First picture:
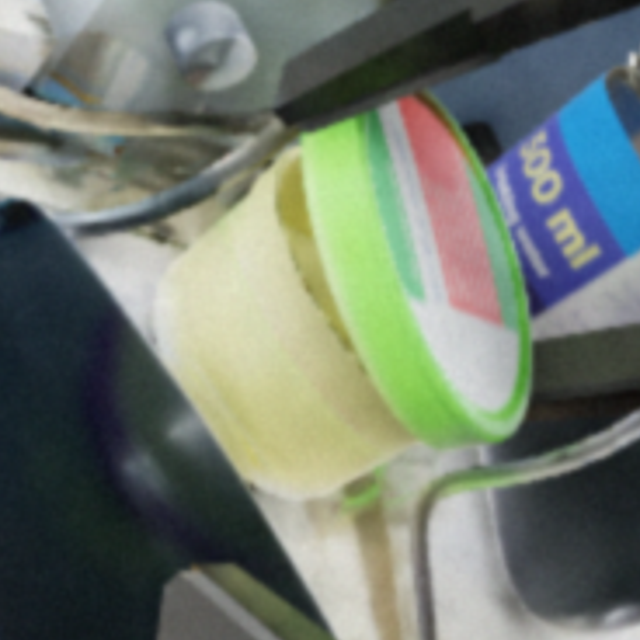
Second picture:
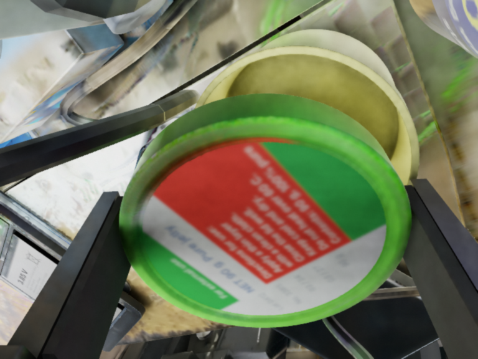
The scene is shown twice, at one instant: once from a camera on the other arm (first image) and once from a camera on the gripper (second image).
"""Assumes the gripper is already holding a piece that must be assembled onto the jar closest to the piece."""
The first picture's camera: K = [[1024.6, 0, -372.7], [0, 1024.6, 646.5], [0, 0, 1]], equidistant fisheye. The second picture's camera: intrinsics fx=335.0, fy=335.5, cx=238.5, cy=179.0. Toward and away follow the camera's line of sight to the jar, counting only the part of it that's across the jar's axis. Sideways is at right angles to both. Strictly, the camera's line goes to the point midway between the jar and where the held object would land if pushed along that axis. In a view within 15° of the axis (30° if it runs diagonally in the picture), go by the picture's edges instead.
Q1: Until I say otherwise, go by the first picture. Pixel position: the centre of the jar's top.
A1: (390, 277)
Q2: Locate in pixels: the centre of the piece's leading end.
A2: (407, 261)
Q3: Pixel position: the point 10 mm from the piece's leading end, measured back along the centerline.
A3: (450, 248)
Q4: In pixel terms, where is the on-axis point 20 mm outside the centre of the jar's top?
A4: (456, 228)
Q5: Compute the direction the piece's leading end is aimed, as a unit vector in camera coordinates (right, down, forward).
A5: [-0.32, 0.01, 0.95]
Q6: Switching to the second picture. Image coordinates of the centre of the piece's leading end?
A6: (261, 217)
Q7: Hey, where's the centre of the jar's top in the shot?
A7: (291, 167)
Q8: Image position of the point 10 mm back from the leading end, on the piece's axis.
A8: (262, 243)
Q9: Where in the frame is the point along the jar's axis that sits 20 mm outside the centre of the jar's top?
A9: (278, 205)
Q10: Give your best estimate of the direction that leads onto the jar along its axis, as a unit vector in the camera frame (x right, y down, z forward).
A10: [0.29, -0.48, 0.83]
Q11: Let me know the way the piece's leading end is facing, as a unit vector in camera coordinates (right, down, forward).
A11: [0.03, -0.58, 0.81]
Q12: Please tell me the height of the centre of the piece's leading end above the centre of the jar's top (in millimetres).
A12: 11.7 mm
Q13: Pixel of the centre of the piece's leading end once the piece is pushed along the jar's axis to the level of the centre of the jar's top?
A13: (270, 195)
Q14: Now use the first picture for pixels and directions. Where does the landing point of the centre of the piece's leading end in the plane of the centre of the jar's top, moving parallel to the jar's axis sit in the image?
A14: (367, 290)
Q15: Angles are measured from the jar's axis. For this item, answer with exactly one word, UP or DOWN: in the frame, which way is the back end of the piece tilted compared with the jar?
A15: DOWN
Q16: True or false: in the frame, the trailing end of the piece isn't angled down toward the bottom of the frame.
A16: False
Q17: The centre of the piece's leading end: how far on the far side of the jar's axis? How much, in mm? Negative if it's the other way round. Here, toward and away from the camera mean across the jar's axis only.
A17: -11.9
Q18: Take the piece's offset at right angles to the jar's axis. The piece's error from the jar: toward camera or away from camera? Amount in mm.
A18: Toward camera, 11.9 mm.
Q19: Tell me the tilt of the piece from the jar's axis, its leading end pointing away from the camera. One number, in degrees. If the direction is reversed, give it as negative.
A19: -2
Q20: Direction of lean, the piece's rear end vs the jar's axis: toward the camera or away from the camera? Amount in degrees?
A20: away, 2 deg
